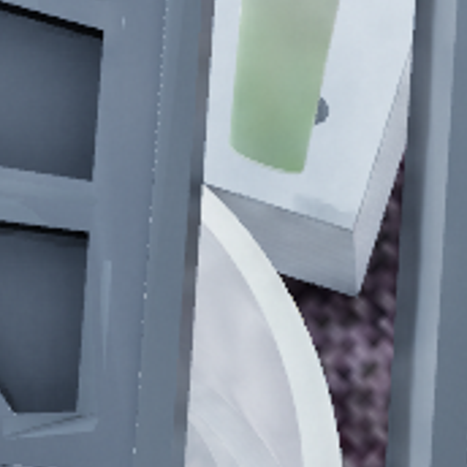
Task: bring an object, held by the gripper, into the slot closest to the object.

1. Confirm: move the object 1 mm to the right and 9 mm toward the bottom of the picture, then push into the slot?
No. That move goes the wrong way. Swing the object's back end 4 deg to the left, pivoting on its bottom. Shift the object 1 mm to the right and 9 mm toward the top of the picture. Then slide it straight in.
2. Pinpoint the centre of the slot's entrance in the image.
(282, 100)
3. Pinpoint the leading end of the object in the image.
(266, 157)
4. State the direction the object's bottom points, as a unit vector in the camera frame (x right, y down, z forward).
[-0.01, 0.40, 0.92]
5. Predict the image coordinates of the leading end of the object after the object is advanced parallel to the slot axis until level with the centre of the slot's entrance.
(270, 183)
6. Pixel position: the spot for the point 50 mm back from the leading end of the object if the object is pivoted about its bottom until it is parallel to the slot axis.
(242, 22)
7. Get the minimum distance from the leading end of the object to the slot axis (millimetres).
9 mm
